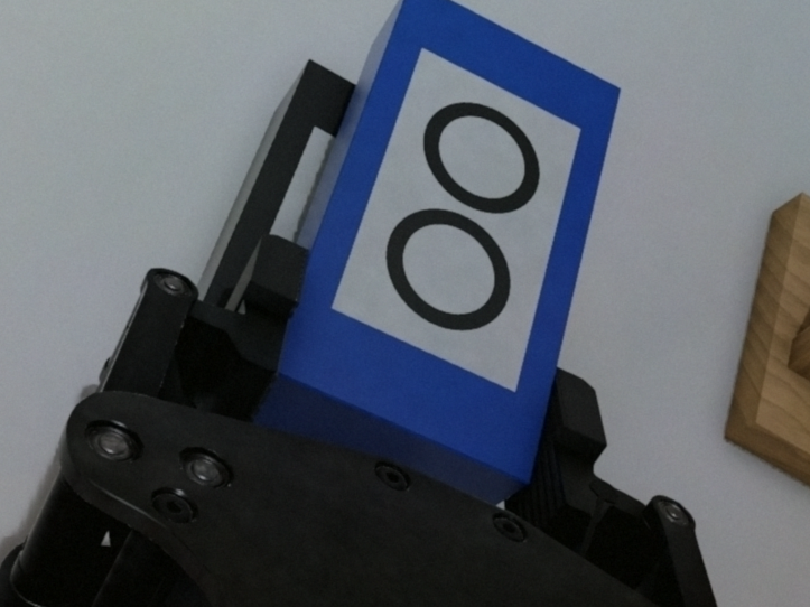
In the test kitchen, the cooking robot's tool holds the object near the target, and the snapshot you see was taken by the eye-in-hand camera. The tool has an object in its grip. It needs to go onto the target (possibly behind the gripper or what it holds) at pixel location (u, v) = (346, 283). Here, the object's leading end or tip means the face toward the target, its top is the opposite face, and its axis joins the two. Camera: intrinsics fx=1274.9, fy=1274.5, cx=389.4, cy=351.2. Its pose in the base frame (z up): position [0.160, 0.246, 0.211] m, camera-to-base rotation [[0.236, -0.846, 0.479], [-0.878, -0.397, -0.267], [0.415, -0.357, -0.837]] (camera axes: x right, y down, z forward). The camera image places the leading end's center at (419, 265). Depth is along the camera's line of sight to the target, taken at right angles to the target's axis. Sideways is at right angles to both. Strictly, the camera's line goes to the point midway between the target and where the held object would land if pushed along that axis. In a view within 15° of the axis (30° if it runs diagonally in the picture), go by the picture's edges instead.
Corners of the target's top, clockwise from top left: (306, 53), (504, 162), (391, 545), (146, 436)
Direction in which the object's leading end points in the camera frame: [-0.37, 0.40, 0.84]
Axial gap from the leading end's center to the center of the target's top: 7 mm
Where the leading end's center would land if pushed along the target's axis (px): (401, 282)
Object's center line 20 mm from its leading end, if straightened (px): (471, 215)
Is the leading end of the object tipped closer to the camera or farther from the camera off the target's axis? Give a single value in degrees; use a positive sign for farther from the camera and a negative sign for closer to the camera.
0
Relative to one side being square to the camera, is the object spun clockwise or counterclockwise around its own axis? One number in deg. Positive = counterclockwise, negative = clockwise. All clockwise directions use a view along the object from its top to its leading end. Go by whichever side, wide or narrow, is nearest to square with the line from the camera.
19
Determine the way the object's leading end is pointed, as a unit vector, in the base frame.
[-0.02, -0.05, -1.00]
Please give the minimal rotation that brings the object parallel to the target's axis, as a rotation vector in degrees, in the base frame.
[3, -1, 0]
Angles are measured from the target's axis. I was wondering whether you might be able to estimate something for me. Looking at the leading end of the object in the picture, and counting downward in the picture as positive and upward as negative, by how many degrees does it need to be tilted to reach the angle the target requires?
-3°
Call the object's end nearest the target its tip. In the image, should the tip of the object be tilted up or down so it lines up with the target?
up
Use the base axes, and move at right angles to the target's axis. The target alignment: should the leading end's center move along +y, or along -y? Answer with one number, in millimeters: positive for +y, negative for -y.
10
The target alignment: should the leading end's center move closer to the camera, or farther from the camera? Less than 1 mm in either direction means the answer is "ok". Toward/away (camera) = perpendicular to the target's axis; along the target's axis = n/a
Closer
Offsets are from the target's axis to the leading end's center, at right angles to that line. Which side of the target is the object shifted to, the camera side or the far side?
The far side, 9 mm.
